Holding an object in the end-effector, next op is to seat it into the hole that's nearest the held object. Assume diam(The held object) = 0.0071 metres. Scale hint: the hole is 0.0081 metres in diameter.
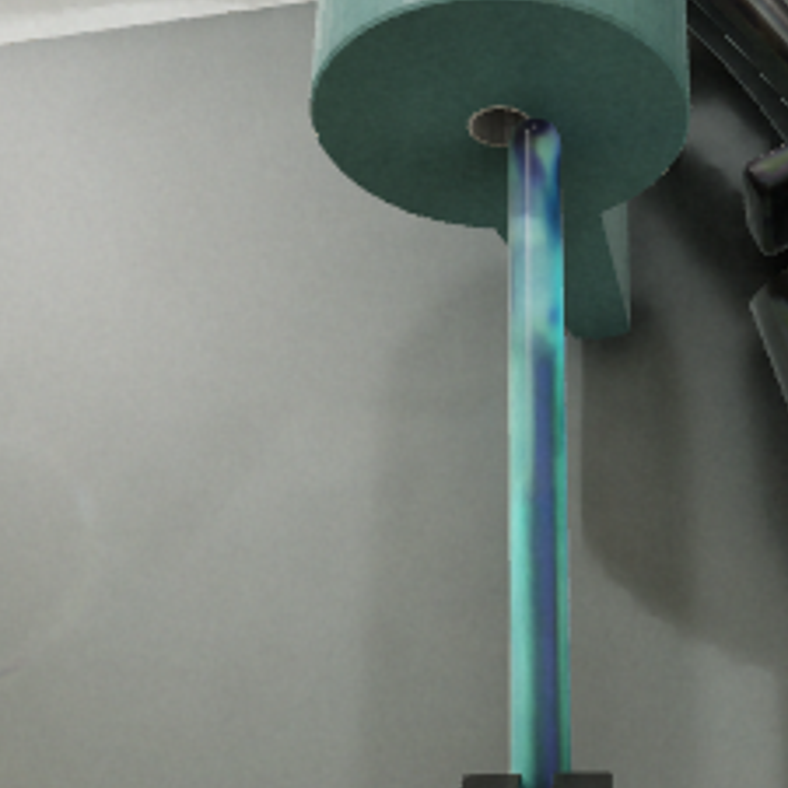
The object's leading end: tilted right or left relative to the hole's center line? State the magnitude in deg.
0.9° left
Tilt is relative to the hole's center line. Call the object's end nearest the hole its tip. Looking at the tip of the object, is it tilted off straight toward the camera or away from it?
Toward
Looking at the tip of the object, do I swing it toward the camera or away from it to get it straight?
Away
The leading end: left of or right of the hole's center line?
right
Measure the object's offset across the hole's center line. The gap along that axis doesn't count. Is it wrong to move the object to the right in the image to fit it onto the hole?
Yes
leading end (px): (534, 129)
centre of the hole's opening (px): (500, 127)
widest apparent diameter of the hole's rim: 60 px
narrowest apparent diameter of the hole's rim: 36 px
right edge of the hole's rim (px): (530, 127)
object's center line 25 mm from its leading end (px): (536, 293)
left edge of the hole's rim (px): (470, 126)
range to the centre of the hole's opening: 20.0 cm
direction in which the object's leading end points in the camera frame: [-0.01, -0.94, 0.34]
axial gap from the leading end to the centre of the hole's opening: 0.3 mm
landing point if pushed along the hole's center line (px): (534, 127)
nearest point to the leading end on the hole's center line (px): (500, 128)
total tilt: 4.7°
